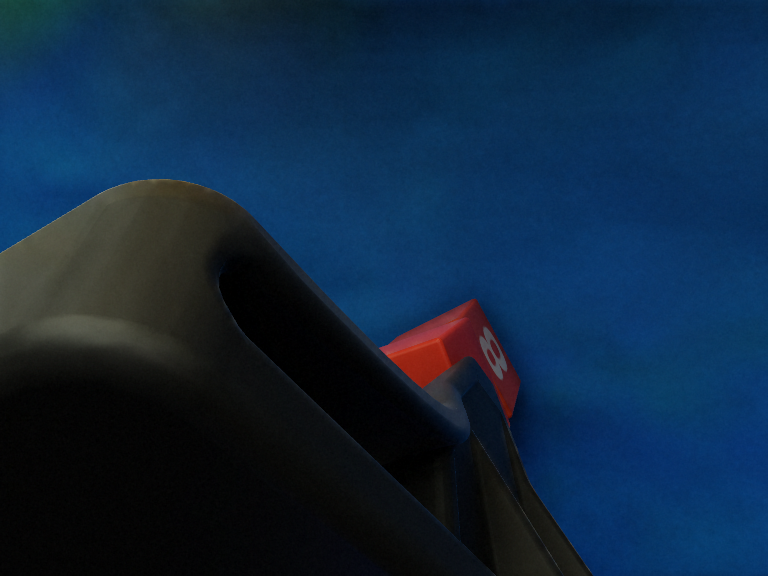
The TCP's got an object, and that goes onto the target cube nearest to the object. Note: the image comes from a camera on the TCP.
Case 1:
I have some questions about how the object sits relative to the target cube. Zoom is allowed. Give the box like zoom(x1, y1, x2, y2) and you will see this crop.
zoom(350, 190, 660, 500)
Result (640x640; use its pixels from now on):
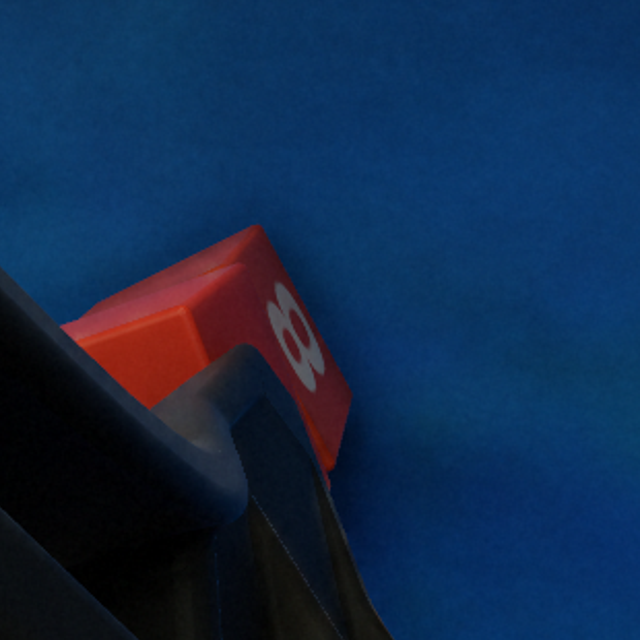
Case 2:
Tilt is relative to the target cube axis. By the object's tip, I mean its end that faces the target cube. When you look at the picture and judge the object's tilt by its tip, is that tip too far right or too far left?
The tip is too far right.
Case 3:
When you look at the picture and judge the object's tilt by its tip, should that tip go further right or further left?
The tip should go further left.
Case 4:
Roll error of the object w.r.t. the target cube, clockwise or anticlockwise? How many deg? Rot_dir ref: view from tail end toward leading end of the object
6.5° clockwise
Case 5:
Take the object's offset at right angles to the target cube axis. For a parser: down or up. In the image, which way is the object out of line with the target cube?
up
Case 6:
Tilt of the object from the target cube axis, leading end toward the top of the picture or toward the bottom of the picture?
Down
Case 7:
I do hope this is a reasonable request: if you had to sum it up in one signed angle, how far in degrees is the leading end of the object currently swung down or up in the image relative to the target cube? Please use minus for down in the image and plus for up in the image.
-3.6°
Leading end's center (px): [180, 408]
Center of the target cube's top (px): [179, 413]
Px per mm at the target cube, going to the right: 7.6
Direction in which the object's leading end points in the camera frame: [0.34, -0.10, 0.94]
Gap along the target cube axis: 4.6 mm
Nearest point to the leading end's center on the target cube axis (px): [172, 425]
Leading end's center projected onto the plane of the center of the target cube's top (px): [187, 396]
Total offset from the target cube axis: 2.5 mm
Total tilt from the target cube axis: 4.4°
